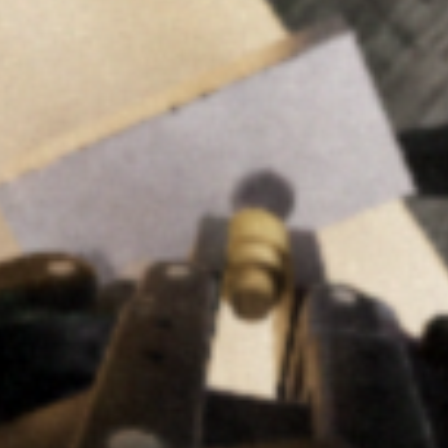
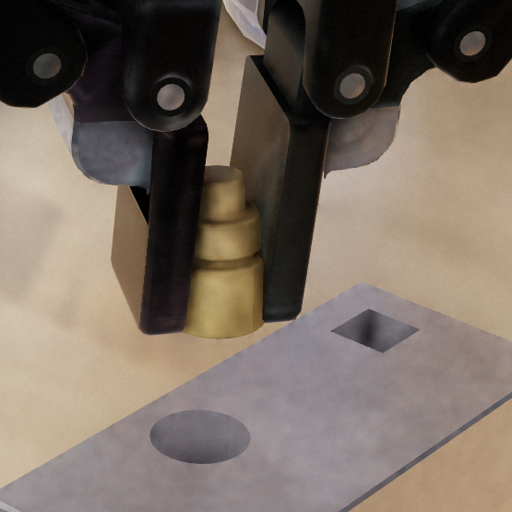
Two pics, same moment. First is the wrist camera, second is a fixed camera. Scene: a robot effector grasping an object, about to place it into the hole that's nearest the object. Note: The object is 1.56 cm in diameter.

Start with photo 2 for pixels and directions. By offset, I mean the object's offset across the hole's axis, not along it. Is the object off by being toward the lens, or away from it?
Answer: Away from the lens, 1.5 mm.
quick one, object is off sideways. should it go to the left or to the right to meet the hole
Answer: to the left
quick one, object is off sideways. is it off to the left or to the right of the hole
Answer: to the right
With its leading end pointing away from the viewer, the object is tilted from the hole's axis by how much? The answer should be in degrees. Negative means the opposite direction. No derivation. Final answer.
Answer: -5
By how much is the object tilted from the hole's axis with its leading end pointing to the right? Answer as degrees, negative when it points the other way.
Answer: 1
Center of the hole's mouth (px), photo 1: (262, 200)
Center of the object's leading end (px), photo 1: (253, 239)
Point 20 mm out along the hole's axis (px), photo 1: (264, 237)
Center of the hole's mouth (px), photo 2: (200, 436)
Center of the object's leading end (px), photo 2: (216, 319)
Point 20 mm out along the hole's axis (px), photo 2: (203, 326)
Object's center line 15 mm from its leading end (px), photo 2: (218, 230)
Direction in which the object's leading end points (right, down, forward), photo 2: [-0.04, 0.92, 0.40]
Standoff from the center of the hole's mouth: 20.4 mm
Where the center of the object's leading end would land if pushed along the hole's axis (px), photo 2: (212, 431)
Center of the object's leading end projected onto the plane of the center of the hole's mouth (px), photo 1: (252, 202)
